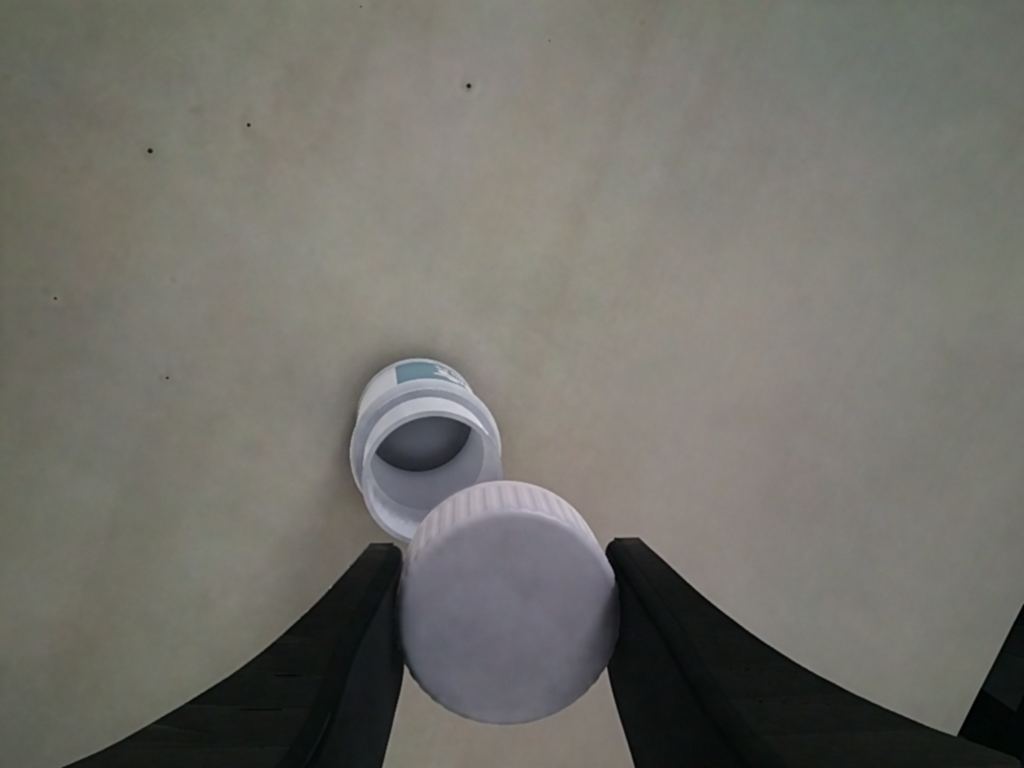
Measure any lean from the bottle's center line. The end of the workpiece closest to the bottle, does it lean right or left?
It leans right.
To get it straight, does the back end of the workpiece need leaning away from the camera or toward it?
Away from the camera
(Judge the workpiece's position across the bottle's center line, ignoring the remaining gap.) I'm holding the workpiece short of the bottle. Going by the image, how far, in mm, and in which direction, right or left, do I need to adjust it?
6.9 mm, left
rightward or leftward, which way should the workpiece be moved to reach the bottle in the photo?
leftward
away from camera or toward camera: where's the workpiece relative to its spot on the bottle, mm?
away from camera, 12.2 mm
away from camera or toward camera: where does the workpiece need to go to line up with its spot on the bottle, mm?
toward camera, 12.2 mm
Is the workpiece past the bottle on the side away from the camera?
Yes
